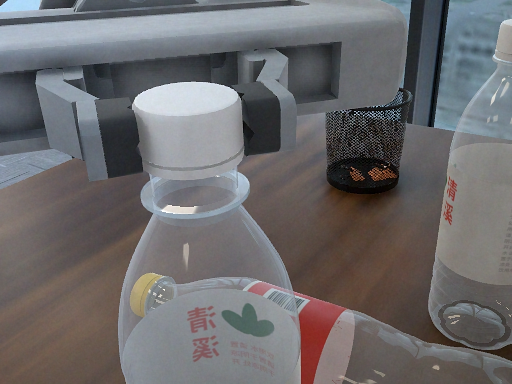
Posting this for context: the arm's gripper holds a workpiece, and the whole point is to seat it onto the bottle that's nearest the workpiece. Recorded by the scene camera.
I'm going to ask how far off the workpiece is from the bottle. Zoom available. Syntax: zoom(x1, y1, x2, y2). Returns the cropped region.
zoom(80, 30, 310, 260)
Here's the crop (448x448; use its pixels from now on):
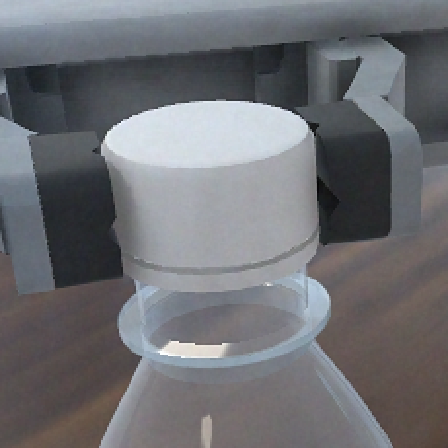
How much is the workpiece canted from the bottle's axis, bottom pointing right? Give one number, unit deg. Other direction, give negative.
-1
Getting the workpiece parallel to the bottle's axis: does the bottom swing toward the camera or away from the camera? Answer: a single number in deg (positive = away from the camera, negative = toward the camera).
-2
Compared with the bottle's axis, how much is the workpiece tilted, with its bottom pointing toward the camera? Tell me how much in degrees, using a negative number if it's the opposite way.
-2
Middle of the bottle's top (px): (224, 303)
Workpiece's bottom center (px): (217, 245)
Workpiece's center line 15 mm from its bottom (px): (209, 151)
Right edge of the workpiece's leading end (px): (318, 237)
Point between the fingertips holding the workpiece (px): (229, 220)
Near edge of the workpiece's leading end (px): (222, 292)
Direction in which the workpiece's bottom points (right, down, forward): [0.02, 0.87, 0.49]
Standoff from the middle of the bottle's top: 9.9 mm
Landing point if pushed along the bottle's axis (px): (223, 303)
